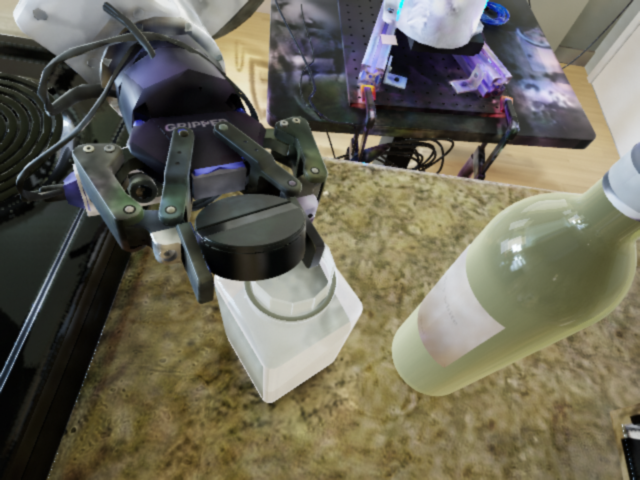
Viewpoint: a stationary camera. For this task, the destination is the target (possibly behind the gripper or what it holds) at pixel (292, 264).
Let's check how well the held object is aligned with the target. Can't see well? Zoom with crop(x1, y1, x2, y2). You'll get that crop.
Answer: crop(130, 130, 410, 410)
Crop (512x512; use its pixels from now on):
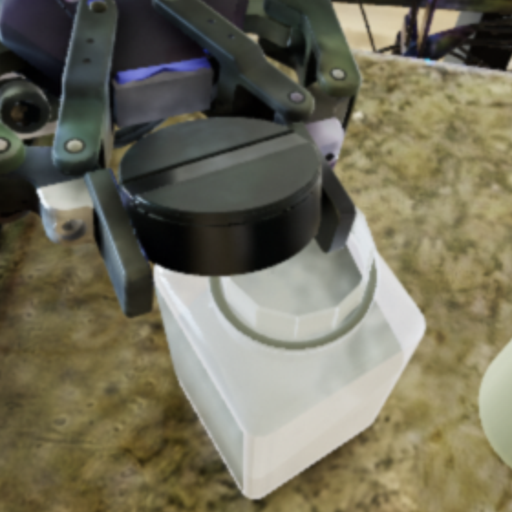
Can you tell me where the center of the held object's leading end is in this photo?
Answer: (224, 218)
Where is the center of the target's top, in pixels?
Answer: (297, 245)
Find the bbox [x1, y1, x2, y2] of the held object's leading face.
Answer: [126, 171, 319, 277]
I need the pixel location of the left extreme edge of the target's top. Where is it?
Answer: (216, 242)
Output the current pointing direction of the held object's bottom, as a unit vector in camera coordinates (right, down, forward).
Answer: [-0.03, 0.85, 0.53]
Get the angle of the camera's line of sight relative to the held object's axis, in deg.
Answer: 57
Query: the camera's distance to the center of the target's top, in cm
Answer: 23.4 cm
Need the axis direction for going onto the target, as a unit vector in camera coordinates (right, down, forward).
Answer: [-0.12, 0.51, 0.85]
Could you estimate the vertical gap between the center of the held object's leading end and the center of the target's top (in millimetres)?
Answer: 16
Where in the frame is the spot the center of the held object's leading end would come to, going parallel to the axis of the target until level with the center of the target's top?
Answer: (225, 243)
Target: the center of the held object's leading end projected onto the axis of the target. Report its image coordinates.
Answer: (300, 221)
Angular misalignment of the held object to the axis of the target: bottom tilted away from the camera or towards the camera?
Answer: Towards
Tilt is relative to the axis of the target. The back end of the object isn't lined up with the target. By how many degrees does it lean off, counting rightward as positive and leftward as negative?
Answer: -4°
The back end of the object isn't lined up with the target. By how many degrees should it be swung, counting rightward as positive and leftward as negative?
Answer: +4°
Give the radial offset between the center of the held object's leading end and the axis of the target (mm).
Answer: 22
